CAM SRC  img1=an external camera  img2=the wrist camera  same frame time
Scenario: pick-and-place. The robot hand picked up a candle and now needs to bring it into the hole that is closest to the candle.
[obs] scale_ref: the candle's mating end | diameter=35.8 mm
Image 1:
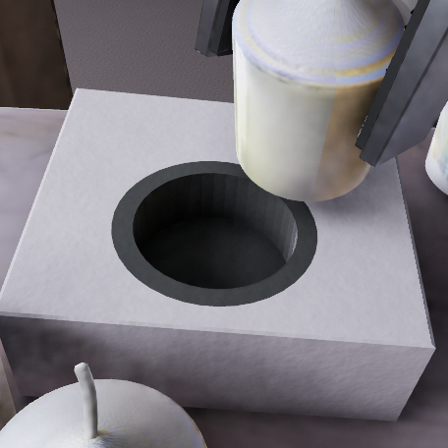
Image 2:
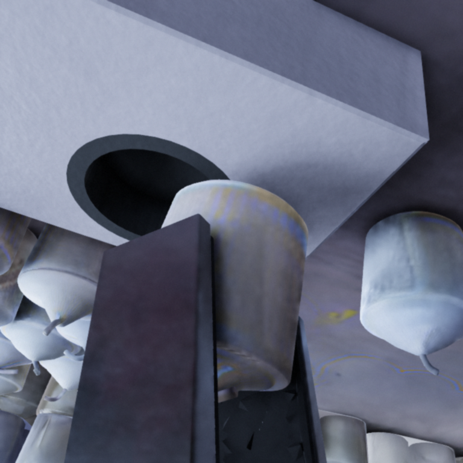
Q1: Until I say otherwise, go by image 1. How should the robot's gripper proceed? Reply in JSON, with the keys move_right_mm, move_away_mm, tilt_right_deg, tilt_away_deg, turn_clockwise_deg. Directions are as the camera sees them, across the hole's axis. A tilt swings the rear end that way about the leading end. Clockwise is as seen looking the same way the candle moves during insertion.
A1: {"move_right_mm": -19.1, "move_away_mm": -20.3, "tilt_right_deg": 2, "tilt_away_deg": 9, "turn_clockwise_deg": 0}
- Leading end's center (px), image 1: [303, 154]
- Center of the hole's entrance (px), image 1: [216, 226]
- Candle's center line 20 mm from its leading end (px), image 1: [313, 91]
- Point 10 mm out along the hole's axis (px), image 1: [218, 195]
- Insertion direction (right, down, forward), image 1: [-0.09, 0.65, 0.75]
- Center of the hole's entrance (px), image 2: [154, 200]
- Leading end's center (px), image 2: [241, 216]
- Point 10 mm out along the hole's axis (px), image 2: [145, 228]
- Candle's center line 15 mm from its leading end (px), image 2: [225, 269]
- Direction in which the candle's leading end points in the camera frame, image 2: [0.26, -0.85, 0.46]
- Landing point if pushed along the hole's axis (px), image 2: [246, 187]
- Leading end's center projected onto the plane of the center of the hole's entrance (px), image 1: [297, 183]
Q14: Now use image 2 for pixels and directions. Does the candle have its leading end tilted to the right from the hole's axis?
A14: Yes
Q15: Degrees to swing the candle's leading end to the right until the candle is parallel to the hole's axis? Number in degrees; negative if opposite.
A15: -4
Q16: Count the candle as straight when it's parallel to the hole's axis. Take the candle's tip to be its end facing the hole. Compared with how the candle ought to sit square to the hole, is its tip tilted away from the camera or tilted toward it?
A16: Toward it
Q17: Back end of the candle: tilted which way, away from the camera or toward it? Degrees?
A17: Away from the camera, 8°
